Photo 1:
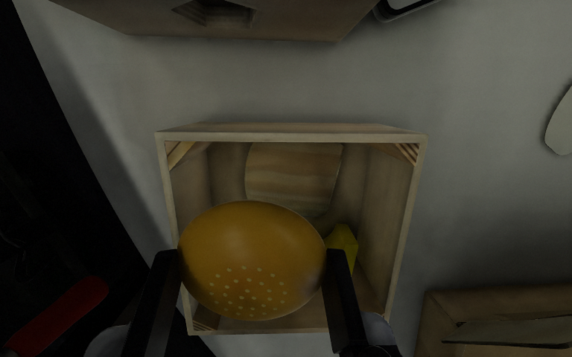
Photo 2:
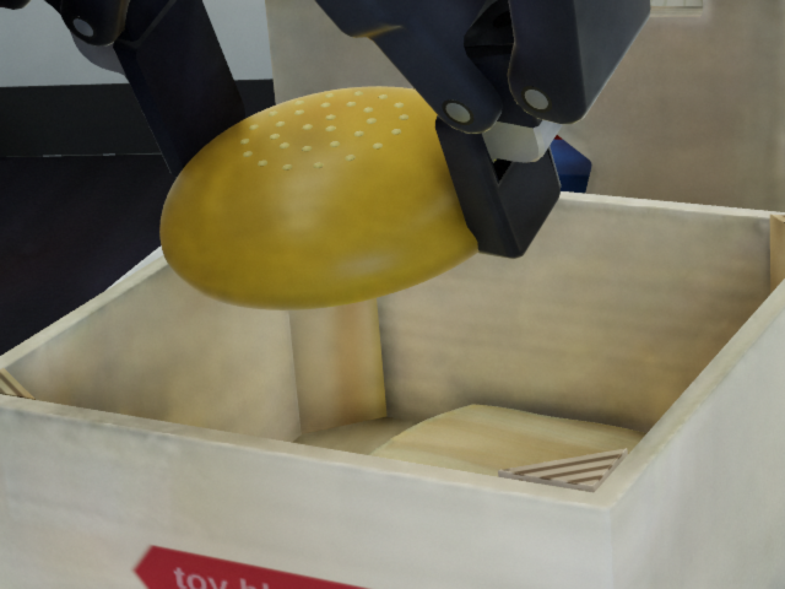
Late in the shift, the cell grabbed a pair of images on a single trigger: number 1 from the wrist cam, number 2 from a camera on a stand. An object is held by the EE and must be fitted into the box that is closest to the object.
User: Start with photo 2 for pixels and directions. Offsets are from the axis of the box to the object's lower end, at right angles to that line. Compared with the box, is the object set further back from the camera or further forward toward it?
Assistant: Further back
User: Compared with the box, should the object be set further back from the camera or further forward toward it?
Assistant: Further forward
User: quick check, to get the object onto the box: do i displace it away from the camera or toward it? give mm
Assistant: toward the camera, 14.5 mm
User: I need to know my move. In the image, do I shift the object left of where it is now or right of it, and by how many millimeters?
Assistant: Right of it, 13.9 mm
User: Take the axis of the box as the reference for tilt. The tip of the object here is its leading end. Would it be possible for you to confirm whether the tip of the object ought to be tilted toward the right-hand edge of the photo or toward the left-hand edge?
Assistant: It ought to be tilted toward the left-hand edge.
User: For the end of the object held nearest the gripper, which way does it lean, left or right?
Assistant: left
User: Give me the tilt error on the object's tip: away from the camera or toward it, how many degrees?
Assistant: Away from the camera, 7.1°
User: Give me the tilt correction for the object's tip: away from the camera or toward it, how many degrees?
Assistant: Toward the camera, 7.1°
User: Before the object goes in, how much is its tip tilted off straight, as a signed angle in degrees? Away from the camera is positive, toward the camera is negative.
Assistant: +7.1°
